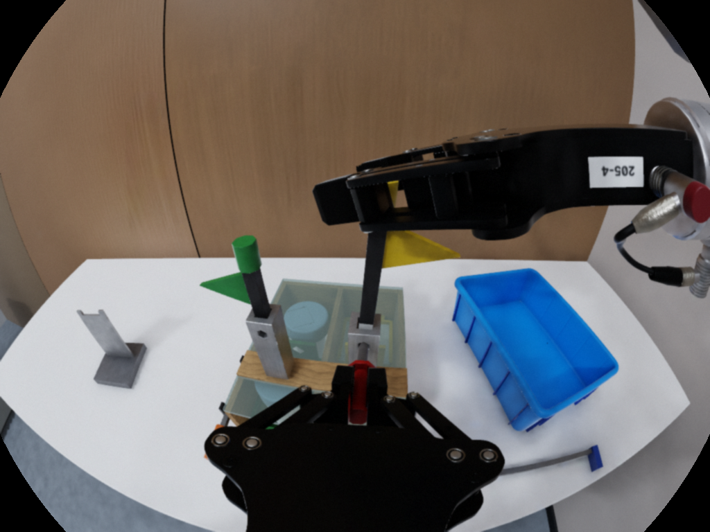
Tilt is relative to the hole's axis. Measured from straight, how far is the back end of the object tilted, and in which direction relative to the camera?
16°, toward the camera
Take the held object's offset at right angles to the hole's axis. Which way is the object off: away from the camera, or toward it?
toward
